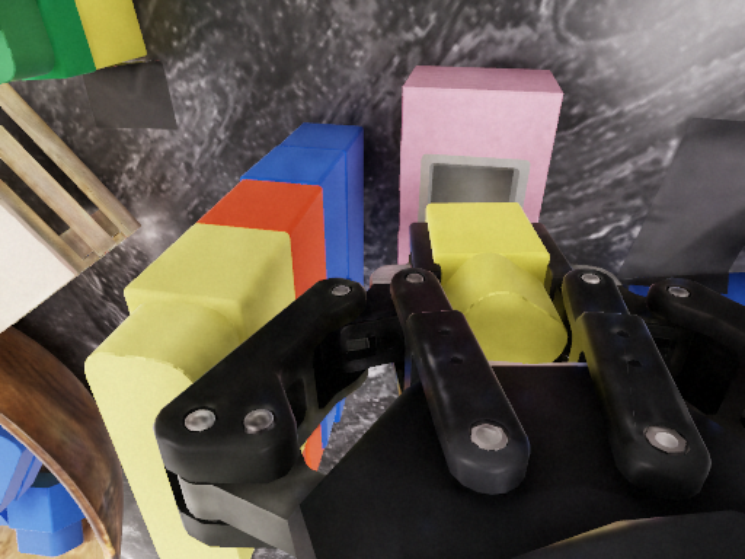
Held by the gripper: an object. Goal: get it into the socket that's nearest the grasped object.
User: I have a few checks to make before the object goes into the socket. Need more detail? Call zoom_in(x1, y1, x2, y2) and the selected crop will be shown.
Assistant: zoom_in(340, 40, 700, 400)
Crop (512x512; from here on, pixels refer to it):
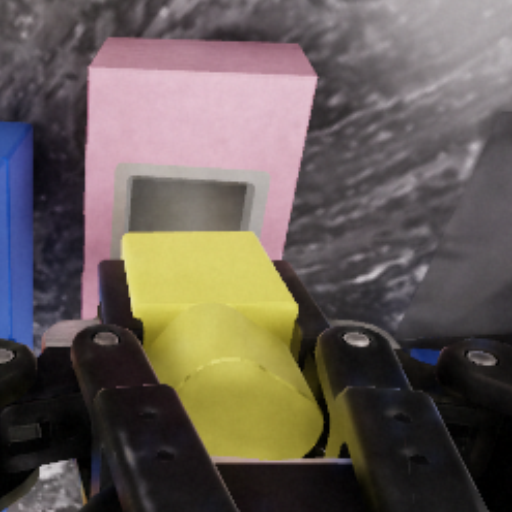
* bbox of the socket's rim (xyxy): [120, 174, 256, 295]
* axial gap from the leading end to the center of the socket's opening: 37 mm
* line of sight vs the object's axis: 28°
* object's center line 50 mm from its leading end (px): (221, 409)
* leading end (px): (184, 291)

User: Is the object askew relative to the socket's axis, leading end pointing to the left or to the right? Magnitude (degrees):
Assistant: left, 9°

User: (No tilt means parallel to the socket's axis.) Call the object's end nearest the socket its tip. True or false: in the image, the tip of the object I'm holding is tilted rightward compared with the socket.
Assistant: False

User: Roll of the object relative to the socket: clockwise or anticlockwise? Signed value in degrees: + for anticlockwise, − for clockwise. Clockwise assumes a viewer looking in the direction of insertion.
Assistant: 2

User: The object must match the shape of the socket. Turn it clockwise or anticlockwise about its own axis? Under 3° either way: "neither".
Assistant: neither

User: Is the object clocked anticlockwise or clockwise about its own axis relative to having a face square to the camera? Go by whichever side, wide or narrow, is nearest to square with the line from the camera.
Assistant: clockwise
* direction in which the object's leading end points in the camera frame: [0.03, -0.50, 0.86]
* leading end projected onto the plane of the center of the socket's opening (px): (187, 231)

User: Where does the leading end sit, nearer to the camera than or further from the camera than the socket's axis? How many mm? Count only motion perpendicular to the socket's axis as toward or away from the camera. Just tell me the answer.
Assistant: nearer, 2 mm

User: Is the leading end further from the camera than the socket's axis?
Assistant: no
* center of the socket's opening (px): (184, 237)
